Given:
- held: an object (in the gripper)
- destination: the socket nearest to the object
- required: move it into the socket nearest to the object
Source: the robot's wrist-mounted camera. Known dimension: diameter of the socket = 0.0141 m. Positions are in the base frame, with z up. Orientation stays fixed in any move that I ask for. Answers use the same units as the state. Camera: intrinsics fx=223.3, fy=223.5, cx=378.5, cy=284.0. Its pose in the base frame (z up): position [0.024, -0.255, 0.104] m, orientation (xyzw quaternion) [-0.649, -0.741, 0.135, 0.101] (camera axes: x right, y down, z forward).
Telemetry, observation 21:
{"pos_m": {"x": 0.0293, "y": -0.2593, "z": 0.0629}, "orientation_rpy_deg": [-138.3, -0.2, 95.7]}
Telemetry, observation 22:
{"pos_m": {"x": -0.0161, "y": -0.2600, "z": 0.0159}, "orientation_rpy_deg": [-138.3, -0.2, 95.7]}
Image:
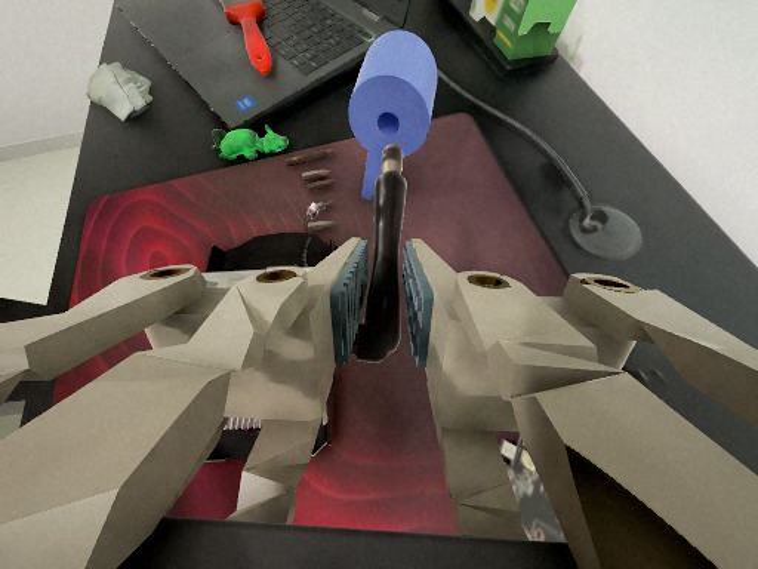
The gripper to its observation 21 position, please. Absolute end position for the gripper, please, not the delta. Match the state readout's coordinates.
{"x": 0.0293, "y": -0.2593, "z": 0.0629}

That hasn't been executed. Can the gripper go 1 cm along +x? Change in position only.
{"x": 0.0100, "y": 0.0000, "z": 0.0000}

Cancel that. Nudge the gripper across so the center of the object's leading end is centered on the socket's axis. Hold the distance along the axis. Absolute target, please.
{"x": -0.0166, "y": -0.2683, "z": 0.0074}
